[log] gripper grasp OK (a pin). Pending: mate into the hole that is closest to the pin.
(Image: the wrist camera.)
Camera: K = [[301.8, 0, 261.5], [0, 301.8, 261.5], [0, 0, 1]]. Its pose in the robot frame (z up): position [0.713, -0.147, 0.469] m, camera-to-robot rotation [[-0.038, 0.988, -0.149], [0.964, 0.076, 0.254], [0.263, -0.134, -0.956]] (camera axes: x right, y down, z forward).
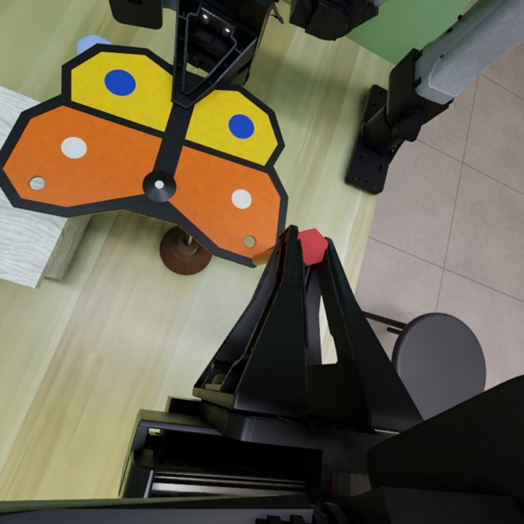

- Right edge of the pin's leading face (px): (262, 260)
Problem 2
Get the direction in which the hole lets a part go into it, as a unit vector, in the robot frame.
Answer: [0.00, 0.00, -1.00]
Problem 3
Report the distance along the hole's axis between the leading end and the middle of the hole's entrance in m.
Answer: Unclear at this size: roughly 0.0120 to 0.0370 m. A closer look would settle it.
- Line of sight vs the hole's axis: 17°
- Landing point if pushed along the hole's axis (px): (248, 265)
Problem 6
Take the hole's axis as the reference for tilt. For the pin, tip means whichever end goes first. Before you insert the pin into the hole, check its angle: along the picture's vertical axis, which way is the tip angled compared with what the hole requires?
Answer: Up
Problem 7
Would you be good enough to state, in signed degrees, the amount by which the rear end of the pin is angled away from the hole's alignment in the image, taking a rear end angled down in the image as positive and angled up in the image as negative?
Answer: +4°
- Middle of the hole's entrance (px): (249, 241)
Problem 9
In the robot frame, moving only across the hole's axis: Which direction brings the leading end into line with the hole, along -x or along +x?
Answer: -x
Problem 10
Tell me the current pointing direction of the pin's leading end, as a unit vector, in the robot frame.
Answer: [-0.07, -0.05, -1.00]
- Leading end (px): (257, 260)
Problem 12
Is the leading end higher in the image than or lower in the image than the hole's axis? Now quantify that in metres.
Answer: 0.0189 m lower
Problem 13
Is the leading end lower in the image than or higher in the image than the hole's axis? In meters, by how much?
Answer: 0.0189 m lower
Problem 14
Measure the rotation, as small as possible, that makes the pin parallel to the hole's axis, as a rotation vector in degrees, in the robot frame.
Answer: [3, -4, 0]
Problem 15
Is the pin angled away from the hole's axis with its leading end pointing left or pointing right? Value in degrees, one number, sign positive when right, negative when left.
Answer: -3
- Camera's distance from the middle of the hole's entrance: 23.9 cm
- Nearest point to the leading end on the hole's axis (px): (258, 233)
